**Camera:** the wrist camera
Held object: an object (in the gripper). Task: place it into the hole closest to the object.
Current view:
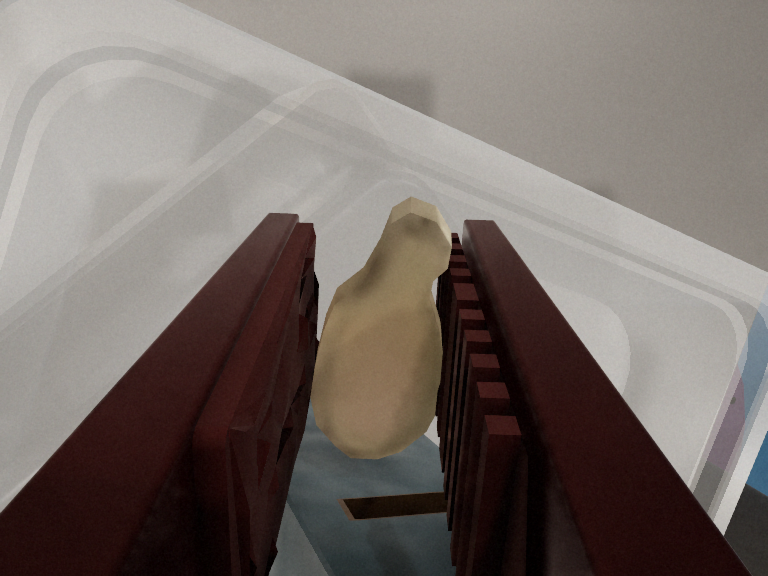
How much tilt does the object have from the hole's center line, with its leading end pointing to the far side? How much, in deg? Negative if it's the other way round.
23.2
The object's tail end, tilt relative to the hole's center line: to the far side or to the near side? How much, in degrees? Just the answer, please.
Near side, 23.2°
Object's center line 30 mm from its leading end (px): (408, 247)
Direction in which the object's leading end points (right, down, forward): [-0.15, 0.84, 0.52]
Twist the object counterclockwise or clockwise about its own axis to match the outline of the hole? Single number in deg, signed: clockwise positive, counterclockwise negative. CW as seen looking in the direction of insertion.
-17.9
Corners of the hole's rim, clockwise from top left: (340, 499), (457, 491), (476, 509), (355, 520)
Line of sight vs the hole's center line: 63.0°
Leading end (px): (367, 451)
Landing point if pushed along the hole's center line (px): (359, 496)
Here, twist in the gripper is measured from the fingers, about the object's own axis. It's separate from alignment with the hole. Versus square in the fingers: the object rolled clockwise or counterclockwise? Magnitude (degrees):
Counterclockwise, 5.2°
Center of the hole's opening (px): (410, 504)
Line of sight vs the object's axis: 43.5°
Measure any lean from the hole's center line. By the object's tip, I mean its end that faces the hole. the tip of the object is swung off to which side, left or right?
left
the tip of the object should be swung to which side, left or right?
right
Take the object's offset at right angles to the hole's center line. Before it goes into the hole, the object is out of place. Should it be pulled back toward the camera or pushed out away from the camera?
Pushed out
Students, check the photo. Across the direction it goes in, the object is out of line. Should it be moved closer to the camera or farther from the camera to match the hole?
Farther
